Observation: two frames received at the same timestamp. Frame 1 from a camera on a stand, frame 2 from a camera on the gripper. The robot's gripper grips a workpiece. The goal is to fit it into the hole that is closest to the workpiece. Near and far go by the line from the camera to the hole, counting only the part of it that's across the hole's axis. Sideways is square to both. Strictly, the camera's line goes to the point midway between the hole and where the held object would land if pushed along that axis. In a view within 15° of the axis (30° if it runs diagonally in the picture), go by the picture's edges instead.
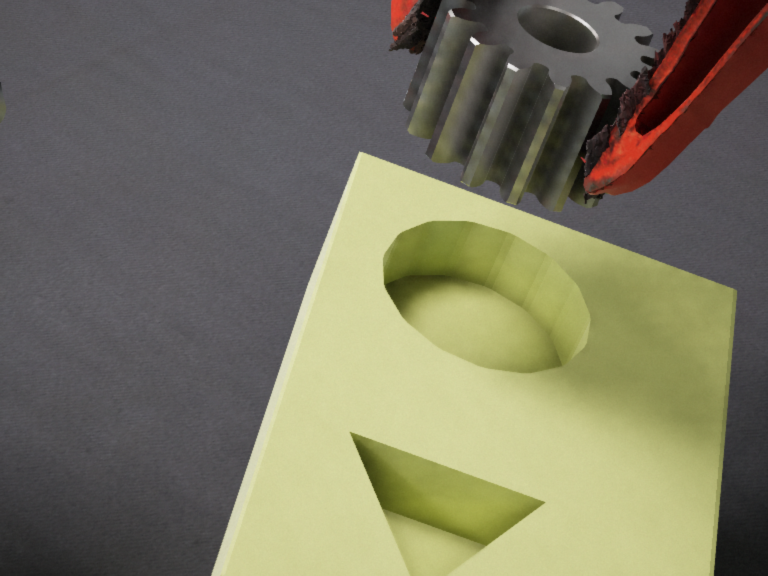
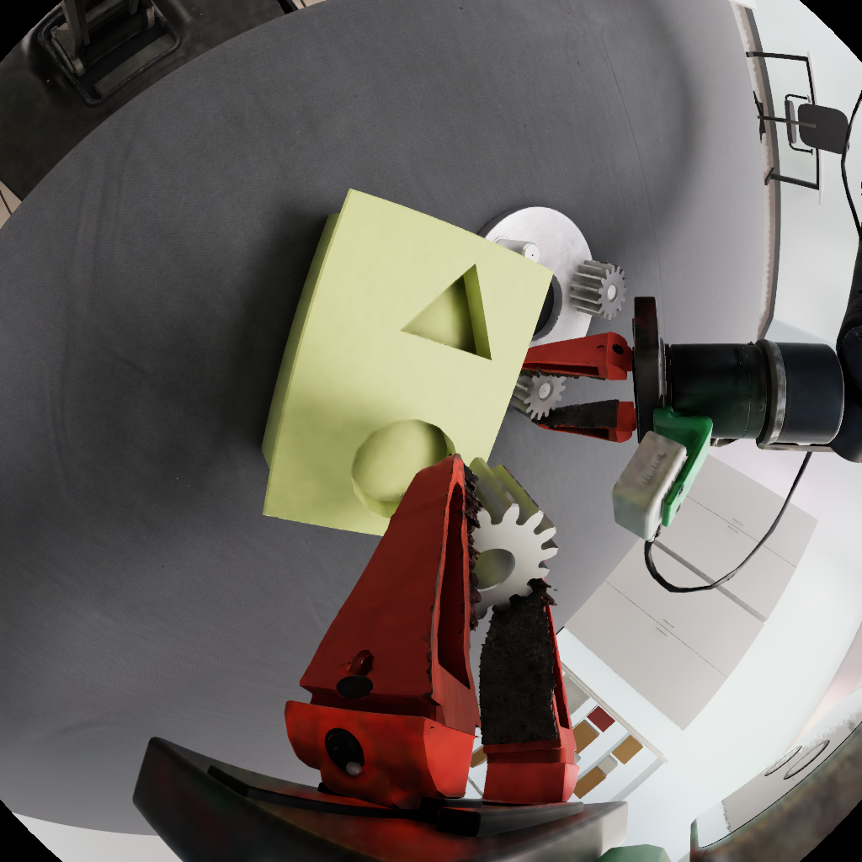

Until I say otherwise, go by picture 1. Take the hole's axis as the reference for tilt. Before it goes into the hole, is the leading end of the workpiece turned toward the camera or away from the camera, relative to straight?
toward
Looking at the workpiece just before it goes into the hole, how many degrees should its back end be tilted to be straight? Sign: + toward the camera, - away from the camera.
+5°
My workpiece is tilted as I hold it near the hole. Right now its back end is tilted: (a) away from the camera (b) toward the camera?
a
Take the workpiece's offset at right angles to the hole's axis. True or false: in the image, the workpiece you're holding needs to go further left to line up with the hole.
False
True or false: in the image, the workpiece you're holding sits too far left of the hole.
True
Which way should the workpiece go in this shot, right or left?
It should go right.
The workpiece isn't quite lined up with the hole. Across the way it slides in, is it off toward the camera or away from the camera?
toward
